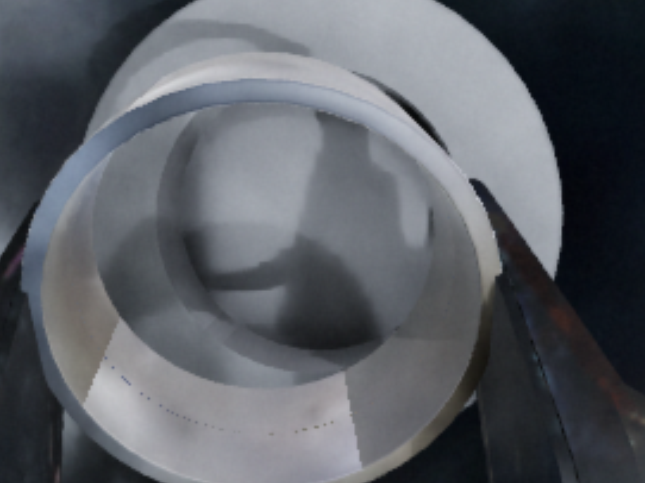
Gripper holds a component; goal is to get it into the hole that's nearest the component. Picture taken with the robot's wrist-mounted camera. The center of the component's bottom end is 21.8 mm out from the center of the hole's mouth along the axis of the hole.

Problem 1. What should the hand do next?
Tilt the component's rear end 11 degrees left and 13 degrees up in the image, pivoting on its leading end. Move the component 1.8 mm right. Then guide it straight in.
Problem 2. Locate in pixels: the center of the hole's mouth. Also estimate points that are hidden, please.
[305, 222]
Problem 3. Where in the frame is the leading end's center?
[262, 243]
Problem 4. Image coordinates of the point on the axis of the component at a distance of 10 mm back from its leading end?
[261, 280]
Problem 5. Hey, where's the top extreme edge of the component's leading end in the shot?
[262, 51]
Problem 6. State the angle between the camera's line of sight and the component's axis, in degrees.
22
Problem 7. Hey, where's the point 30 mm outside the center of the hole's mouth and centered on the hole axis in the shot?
[264, 257]
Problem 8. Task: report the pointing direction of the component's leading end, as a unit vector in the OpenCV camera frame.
[-0.05, -0.16, 0.99]
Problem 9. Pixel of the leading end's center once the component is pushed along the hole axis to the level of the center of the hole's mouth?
[293, 221]
